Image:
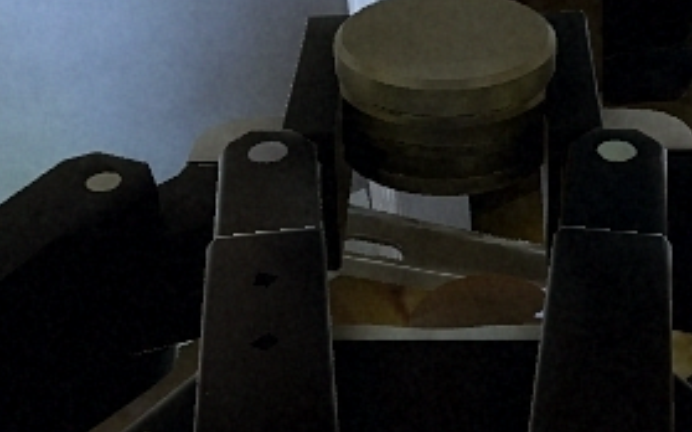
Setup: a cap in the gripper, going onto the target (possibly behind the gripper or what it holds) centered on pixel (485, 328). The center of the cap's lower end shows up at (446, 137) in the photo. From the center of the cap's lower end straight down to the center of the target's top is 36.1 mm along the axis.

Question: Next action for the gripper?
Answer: Swing the cap's tail end 3° to the left and 5° nearer to the camera, pivoting on its bottom. Move the cap 4 mm to the right and 1 mm nearer to the camera. Then guide it straight on.
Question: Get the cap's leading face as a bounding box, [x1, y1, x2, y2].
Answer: [339, 87, 553, 197]
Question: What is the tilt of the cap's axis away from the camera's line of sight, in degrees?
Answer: 60°
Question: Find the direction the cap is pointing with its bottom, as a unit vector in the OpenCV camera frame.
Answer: [0.01, 0.94, 0.35]
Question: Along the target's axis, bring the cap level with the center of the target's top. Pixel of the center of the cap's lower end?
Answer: (461, 328)
